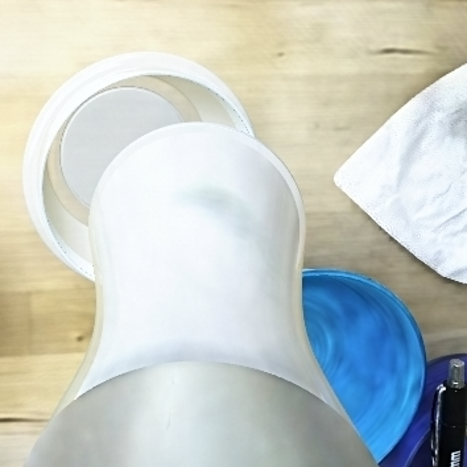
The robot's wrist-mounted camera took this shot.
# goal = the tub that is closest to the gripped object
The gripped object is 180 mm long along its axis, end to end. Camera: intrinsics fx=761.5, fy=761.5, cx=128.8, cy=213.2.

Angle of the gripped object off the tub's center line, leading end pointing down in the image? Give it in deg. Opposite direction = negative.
-1
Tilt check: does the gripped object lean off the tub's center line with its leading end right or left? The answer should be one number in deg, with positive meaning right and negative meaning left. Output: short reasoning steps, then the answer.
Leading end at [195, 228]
50 mm back along its center line: [196, 295]
If it were straight, that would be at [249, 290]
The difference has a component of 51.0 px left
At about 4.28 px/mm, that's 51.0 / 4.28 = 11.9 mm
Its back end leans asin(11.9 / 50) = 14° that way, so its leading end points right
=> 14
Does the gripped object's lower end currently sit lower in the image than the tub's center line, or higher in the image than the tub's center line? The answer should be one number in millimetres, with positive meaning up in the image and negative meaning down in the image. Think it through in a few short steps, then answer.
Leading end at [195, 228], tub at [154, 187]
Gap along the axis ≈ 66.0 mm
Pushed straight in, it lands at [152, 177]
Its miss has a component of 10.3 px up in the image
Scale that way ≈ 2.62 px/mm
Offset = 10.3 / 2.62 = 3.9 mm
=> 3.9
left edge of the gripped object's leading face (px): [89, 225]
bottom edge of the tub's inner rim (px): [153, 292]
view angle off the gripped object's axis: 18°
